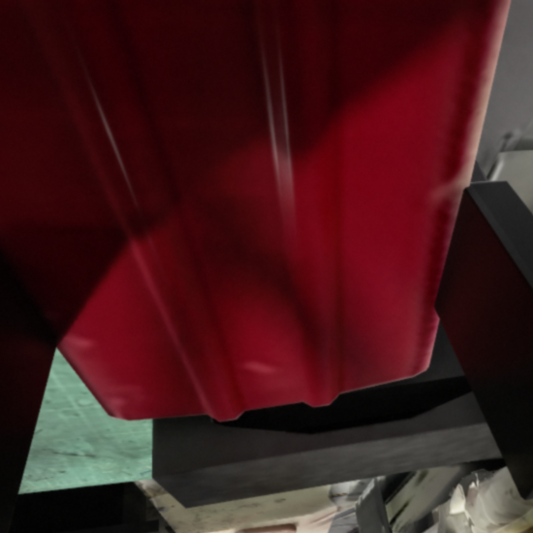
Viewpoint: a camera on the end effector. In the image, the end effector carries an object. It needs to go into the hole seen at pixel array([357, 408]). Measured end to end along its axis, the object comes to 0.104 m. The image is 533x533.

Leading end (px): (274, 402)
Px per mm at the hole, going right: 4.5
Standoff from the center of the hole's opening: 12.4 mm
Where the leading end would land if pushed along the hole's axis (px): (280, 427)
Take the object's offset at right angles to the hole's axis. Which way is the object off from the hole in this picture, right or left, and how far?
Left, 17.2 mm
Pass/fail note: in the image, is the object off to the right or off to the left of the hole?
Off to the left
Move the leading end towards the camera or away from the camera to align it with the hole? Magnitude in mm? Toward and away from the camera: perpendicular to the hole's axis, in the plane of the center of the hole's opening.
Away, 2.9 mm
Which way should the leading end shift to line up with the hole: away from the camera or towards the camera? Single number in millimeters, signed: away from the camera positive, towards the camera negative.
2.9
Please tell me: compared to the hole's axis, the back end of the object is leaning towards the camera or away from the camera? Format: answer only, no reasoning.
Away
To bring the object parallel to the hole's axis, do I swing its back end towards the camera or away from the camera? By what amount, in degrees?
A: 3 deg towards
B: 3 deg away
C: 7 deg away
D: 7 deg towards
D
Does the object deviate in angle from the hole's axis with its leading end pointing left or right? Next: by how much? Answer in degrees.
0 deg
